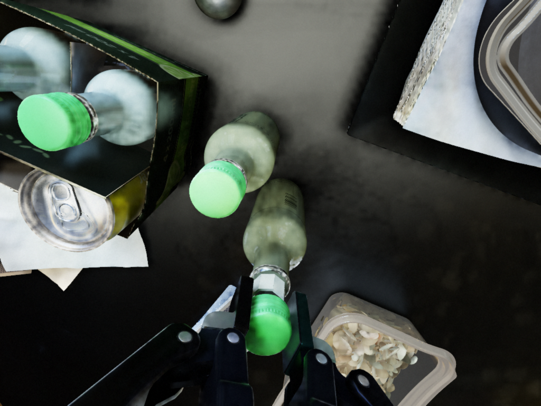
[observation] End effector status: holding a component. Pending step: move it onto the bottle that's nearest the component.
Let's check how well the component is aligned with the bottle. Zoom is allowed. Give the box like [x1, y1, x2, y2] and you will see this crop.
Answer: [220, 260, 320, 360]
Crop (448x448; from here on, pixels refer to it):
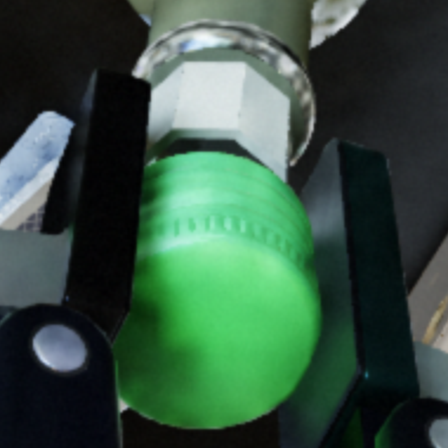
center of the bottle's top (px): (208, 193)
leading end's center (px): (201, 239)
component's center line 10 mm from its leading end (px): (204, 295)
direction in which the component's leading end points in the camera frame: [-0.05, -0.30, 0.95]
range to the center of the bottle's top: 18.5 cm
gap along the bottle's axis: 8.3 mm
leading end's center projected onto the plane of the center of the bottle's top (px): (207, 192)
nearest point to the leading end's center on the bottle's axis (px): (202, 240)

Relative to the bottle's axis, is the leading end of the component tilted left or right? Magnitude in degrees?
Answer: 7° left

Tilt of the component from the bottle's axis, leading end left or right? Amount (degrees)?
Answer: 7° left

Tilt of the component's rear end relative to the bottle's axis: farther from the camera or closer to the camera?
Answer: closer
